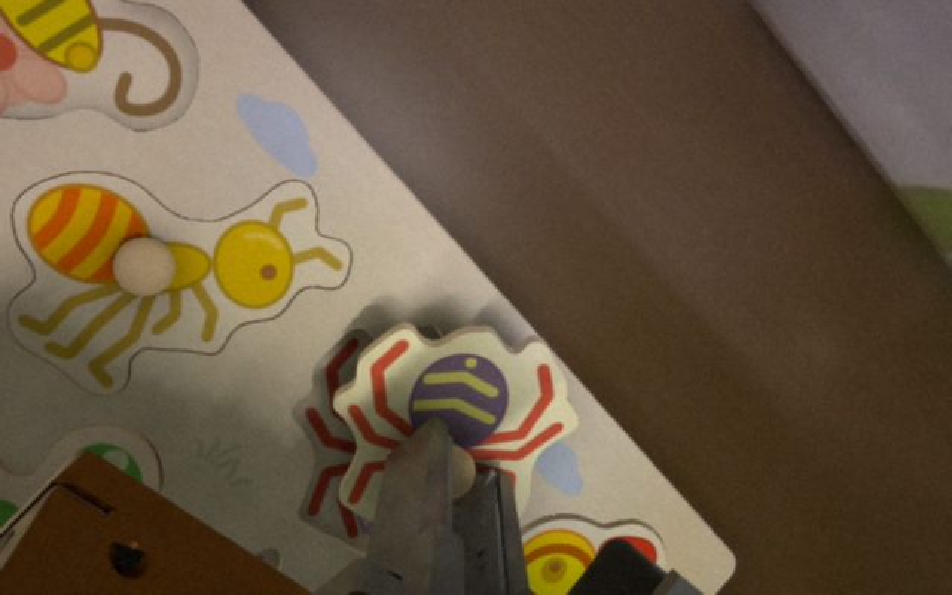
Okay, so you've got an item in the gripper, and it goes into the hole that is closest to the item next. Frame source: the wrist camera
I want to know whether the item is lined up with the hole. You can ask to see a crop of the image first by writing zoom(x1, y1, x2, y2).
zoom(240, 120, 710, 590)
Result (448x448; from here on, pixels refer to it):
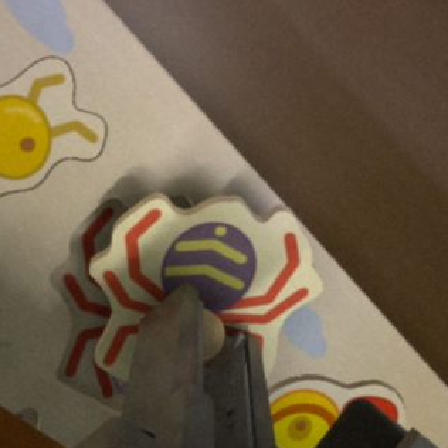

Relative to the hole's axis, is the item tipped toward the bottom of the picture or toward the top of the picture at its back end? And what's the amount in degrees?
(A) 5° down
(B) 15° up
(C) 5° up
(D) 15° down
D

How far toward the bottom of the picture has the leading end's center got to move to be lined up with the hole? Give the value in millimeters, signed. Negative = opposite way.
6.8

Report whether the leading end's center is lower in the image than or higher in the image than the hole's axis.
higher
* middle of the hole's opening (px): (158, 304)
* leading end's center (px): (202, 296)
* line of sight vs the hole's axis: 25°
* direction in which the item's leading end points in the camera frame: [-0.08, -0.43, 0.90]
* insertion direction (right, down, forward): [-0.34, -0.17, 0.93]
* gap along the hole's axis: 16.1 mm
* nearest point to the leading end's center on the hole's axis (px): (174, 324)
